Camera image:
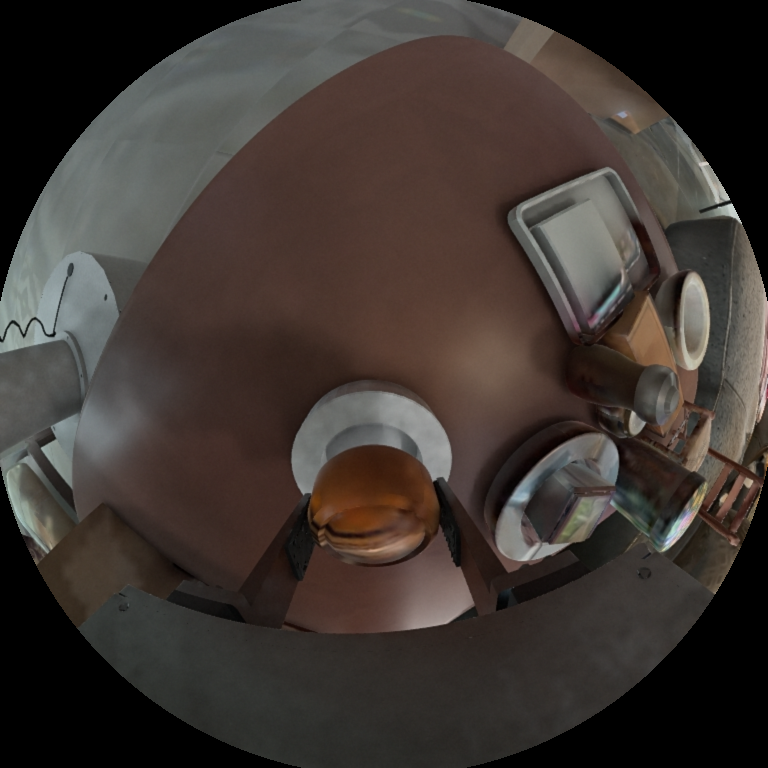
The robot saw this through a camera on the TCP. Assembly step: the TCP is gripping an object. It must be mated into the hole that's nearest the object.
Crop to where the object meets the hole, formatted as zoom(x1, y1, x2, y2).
zoom(260, 330, 480, 550)
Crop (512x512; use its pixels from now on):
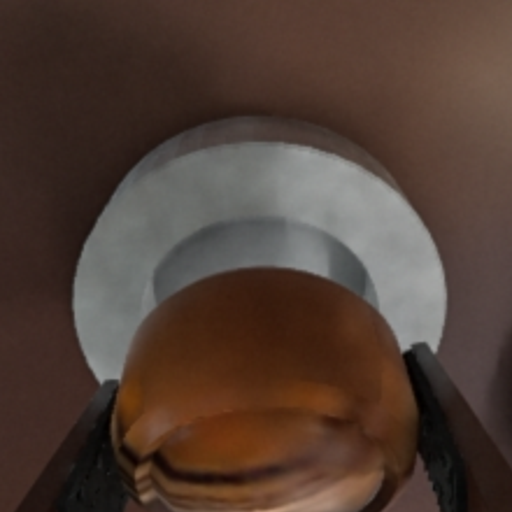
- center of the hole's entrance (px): (260, 326)
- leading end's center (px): (264, 366)
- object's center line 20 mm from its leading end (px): (265, 425)
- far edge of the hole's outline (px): (263, 417)
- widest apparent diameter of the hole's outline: 239 px
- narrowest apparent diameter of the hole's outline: 200 px
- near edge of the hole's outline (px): (257, 215)
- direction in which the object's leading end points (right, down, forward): [-0.05, -0.38, 0.92]
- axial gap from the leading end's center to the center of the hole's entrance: 31.7 mm
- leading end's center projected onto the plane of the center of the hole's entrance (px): (261, 304)
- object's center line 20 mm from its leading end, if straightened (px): (265, 416)
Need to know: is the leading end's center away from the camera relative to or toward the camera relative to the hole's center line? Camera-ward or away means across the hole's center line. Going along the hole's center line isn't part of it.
toward
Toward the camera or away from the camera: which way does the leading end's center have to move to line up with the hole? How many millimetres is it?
7.7 mm away
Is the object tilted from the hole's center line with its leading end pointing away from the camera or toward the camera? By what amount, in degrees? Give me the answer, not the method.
9° toward
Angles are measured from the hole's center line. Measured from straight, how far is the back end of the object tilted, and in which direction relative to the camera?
9°, away from the camera
